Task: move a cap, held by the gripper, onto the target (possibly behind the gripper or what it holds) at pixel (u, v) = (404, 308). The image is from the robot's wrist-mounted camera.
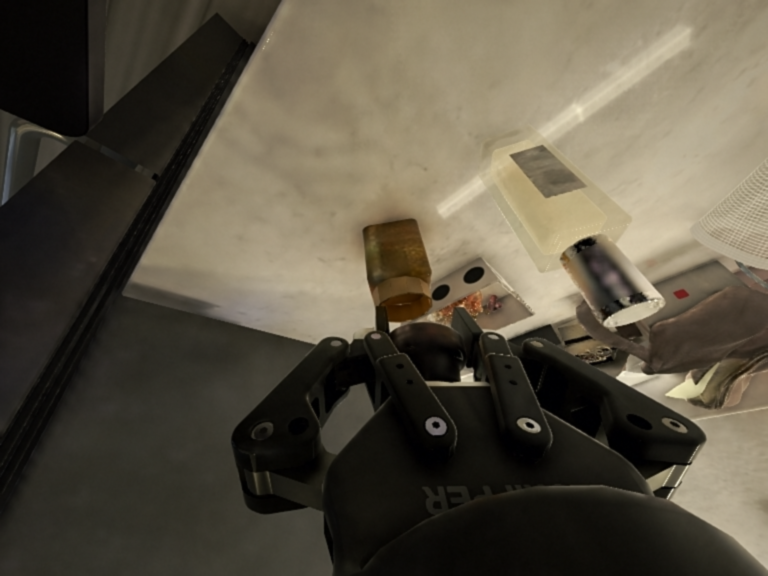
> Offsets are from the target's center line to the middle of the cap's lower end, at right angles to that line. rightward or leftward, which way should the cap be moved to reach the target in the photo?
leftward
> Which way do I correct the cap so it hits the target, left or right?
left
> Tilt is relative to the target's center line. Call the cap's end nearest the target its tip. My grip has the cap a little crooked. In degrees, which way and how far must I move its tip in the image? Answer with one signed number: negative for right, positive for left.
8°
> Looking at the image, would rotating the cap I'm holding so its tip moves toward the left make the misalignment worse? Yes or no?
No
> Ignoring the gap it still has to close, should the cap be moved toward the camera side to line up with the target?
No
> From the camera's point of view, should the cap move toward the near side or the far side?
Toward the far side.
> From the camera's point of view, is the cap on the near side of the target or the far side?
The near side.
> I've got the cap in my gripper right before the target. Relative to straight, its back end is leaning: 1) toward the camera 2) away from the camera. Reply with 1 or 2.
1
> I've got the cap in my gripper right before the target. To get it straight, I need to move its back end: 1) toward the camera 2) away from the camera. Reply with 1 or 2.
2
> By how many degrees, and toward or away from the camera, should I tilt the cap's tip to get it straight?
13 degrees, toward the camera.
